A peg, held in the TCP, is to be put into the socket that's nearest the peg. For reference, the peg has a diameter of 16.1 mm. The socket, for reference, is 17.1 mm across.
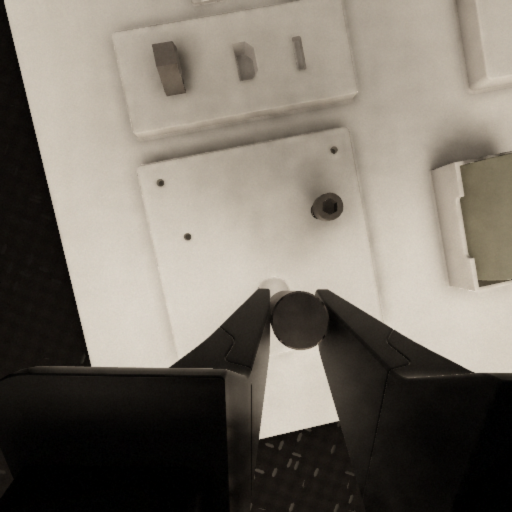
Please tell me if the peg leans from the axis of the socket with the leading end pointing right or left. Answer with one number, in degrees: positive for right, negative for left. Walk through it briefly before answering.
Leading end at (285, 309)
30 mm back along its center line: (293, 314)
If it were straight, that would be at (299, 328)
The difference has a component of 5.8 px left
At about 2.96 px/mm, that's 5.8 / 2.96 = 2.0 mm
Its rear end leans asin(2.0 / 30) = 4° that way, so its leading end points right
Final answer: 4

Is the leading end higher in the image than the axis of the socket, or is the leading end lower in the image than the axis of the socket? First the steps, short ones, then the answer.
Leading end at (285, 309), socket at (273, 293)
Gap along the axis ≈ 30.0 mm
Pushed straight in, it lands at (277, 296)
Its miss has a component of 3.8 px down in the image
Scale that way ≈ 1.9 px/mm
Offset = 3.8 / 1.9 = 2.0 mm
Final answer: Lower

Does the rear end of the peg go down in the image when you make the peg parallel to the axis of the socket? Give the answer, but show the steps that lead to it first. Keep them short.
Leading end at (285, 309)
30 mm back along its center line: (293, 314)
If it were straight, that would be at (299, 328)
The difference has a component of 13.7 px up in the image
At about 2.95 px/mm, that's 13.7 / 2.95 = 4.6 mm
Its rear end leans asin(4.6 / 30) = 9° that way, so its leading end points down in the image
Final answer: Yes

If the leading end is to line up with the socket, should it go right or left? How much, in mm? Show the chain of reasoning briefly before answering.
Leading end at (285, 309), socket at (273, 293)
Gap along the axis ≈ 30.0 mm
Pushed straight in, it lands at (277, 296)
Its miss has a component of 3.3 px right
Scale that way ≈ 1.9 px/mm
Offset = 3.3 / 1.9 = 1.7 mm
Final answer: Left, 1.7 mm

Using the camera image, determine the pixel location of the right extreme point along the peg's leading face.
(304, 309)

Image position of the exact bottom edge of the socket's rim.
(273, 309)

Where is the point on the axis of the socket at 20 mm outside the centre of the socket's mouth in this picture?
(278, 300)

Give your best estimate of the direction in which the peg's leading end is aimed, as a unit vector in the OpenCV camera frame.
[0.01, 0.10, 0.99]
